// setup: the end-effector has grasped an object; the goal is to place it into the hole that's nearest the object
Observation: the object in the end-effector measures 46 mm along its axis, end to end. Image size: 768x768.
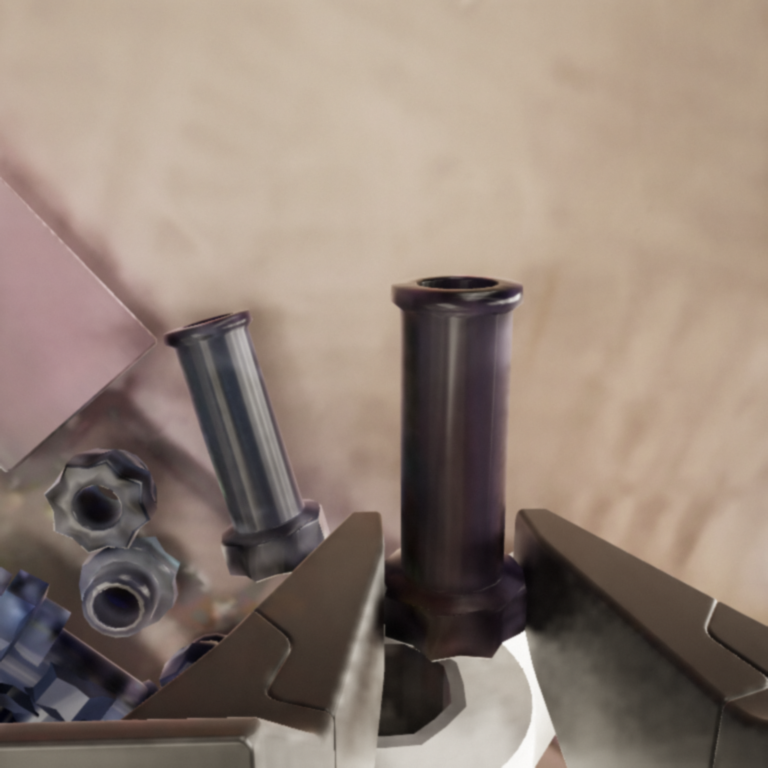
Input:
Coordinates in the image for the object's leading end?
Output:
(451, 620)

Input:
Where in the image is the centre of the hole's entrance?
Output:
(379, 685)

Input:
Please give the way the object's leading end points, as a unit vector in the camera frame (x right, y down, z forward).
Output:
[0.01, 0.96, 0.28]

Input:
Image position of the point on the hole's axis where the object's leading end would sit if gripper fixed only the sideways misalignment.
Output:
(380, 605)

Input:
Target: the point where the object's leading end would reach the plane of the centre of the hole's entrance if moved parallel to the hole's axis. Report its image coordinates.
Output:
(448, 703)

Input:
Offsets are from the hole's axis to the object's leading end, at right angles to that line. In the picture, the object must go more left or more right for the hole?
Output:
More left

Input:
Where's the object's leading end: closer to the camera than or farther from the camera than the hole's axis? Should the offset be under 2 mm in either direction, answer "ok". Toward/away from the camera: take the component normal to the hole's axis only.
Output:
Closer

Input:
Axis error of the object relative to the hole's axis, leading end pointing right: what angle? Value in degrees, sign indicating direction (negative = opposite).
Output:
1

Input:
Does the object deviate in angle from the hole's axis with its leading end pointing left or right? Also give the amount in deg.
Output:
1° right
